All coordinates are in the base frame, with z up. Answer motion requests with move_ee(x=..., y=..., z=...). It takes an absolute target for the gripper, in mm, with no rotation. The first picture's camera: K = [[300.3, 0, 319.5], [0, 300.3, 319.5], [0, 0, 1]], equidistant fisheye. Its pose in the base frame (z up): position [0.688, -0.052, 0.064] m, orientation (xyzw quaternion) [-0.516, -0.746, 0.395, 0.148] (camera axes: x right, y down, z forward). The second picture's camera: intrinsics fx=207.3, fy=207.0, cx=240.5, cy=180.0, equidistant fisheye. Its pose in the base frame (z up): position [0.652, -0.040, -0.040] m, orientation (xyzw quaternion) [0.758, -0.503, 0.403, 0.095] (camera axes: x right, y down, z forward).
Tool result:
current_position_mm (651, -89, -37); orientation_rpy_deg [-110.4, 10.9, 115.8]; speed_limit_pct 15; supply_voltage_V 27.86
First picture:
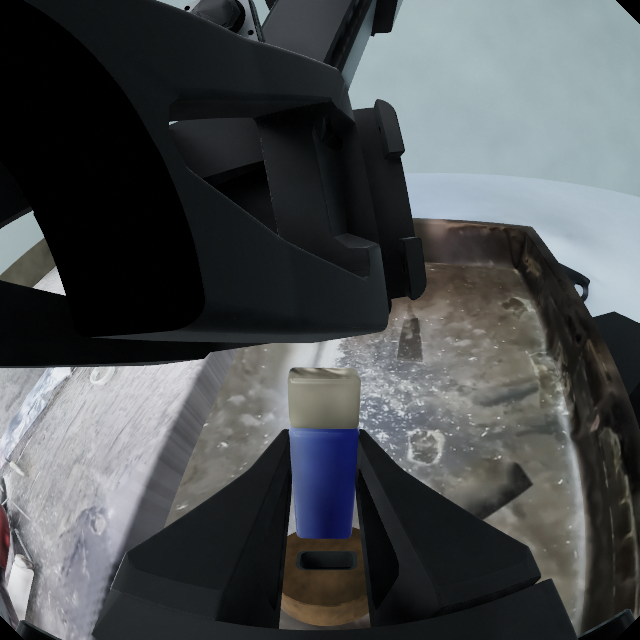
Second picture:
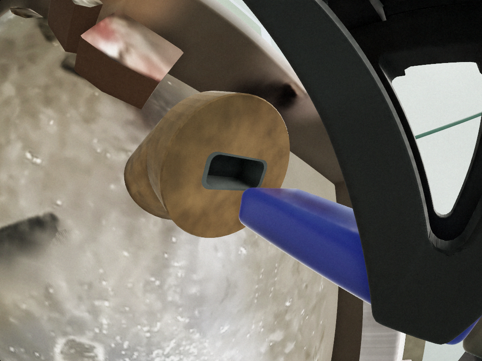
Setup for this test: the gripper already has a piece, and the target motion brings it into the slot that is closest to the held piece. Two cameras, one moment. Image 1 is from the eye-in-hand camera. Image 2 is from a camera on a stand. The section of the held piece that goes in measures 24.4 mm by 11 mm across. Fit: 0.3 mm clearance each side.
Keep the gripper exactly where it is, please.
move_ee(x=651, y=-89, z=-37)
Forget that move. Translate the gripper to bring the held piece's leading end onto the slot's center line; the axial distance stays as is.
move_ee(x=653, y=-88, z=-35)
